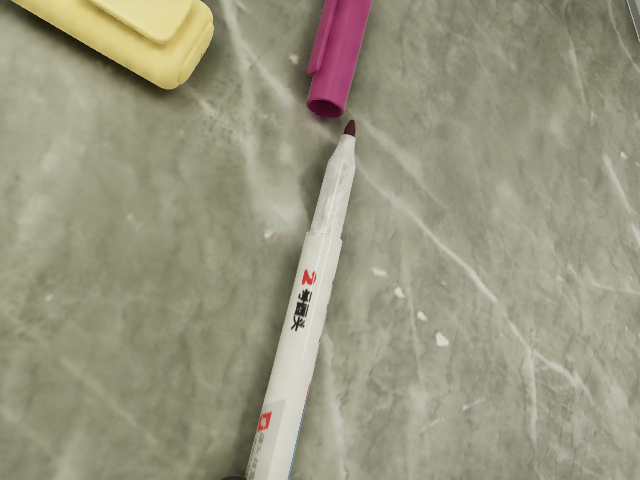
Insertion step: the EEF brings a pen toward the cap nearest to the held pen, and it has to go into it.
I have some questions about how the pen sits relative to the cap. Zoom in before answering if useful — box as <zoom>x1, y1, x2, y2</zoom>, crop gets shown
<zoom>270, 70, 410, 210</zoom>
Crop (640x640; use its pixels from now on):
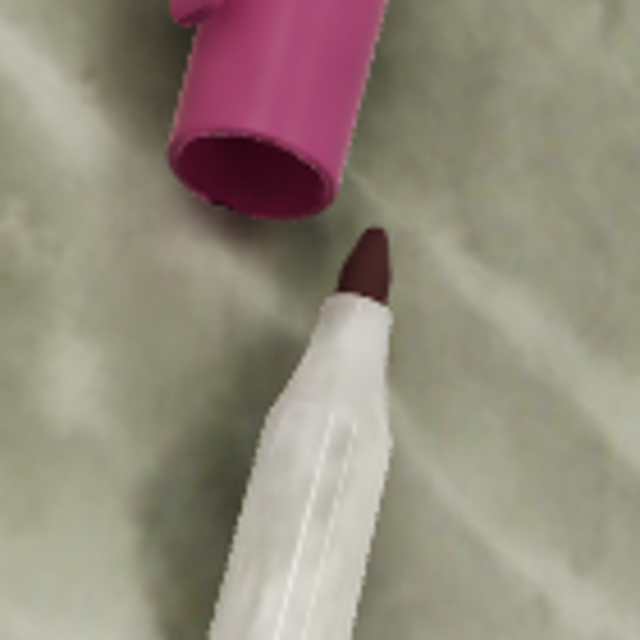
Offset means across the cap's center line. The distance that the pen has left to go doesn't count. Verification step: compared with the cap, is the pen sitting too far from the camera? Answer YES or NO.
YES
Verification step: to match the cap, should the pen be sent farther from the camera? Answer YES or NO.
NO
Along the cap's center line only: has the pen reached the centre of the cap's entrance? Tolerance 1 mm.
Yes
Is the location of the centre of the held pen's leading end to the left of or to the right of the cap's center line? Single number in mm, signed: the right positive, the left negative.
8.4
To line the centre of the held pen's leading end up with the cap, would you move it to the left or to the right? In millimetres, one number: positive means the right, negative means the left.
-8.4
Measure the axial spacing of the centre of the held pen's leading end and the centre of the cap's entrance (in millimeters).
0.4 mm
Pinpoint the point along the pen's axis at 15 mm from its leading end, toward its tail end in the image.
(324, 449)
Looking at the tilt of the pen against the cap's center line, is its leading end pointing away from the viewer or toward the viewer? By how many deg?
Away, 1 degree
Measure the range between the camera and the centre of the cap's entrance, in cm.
12.2 cm
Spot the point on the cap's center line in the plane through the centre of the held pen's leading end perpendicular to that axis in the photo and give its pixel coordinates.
(249, 183)
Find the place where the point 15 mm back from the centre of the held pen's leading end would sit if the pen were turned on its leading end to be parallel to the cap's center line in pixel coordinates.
(324, 450)
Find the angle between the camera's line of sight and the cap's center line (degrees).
63 degrees
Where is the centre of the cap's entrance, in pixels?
(251, 177)
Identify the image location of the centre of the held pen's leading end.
(377, 228)
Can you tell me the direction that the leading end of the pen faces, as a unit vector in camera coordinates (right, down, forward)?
[0.23, -0.96, 0.18]
